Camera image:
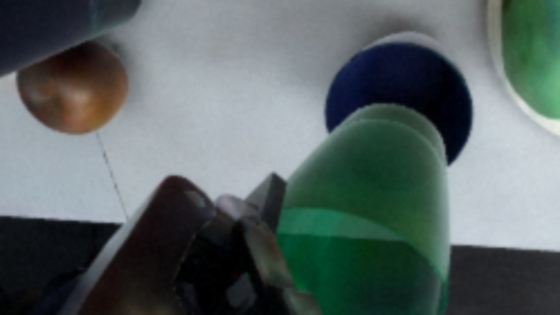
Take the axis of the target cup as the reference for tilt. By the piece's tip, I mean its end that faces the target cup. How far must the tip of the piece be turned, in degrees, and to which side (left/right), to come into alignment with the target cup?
3 degrees, left

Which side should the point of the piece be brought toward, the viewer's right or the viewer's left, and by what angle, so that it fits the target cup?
The viewer's left, 3°

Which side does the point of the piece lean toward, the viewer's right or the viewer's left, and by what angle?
The viewer's right, 3°

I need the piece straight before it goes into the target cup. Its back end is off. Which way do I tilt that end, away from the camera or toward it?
Toward the camera.
